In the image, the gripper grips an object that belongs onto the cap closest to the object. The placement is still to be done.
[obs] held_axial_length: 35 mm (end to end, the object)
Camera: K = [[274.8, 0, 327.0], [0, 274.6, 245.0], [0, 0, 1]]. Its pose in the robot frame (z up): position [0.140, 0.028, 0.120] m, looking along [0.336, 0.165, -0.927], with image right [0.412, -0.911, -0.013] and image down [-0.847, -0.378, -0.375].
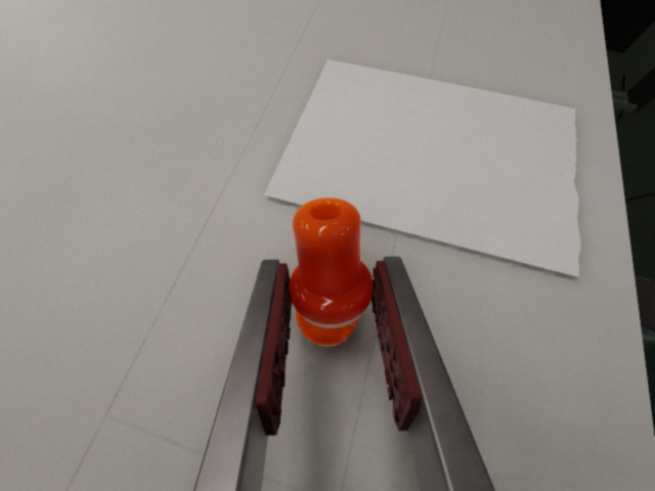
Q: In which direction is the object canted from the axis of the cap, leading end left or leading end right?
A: Right
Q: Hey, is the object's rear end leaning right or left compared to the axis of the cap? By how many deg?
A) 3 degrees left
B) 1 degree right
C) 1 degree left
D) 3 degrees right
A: A
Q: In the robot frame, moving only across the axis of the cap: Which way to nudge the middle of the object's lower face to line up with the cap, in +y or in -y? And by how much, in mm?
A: +y, 1.6 mm
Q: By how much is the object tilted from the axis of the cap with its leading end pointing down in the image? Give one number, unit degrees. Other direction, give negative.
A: 29
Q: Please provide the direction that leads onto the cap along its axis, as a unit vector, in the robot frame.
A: [0.00, 0.00, -1.00]
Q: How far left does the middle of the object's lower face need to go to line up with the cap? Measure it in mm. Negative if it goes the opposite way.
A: 1.9
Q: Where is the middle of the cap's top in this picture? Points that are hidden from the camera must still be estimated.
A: (327, 312)
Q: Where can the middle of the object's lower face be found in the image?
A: (332, 301)
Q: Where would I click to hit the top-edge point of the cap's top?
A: (327, 281)
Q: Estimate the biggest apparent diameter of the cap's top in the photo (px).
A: 65 px
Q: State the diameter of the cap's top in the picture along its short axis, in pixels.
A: 62 px
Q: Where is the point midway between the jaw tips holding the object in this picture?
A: (331, 280)
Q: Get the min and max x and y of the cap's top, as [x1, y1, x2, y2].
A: [295, 281, 358, 345]
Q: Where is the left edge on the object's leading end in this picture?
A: (299, 302)
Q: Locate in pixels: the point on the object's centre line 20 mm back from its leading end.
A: (329, 256)
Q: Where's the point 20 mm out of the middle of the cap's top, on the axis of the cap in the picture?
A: (326, 303)
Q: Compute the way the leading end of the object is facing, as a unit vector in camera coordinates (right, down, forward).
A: [0.06, 0.77, 0.63]
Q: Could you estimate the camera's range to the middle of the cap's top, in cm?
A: 11.4 cm
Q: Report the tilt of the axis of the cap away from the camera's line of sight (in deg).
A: 8 degrees
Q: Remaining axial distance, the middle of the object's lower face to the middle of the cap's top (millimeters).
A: Unclear from nearly end-on: about 11 to 23 mm. A side view would settle it.
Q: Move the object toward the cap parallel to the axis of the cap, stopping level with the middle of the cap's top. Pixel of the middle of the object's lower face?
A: (332, 311)
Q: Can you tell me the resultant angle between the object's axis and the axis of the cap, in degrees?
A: 29 degrees
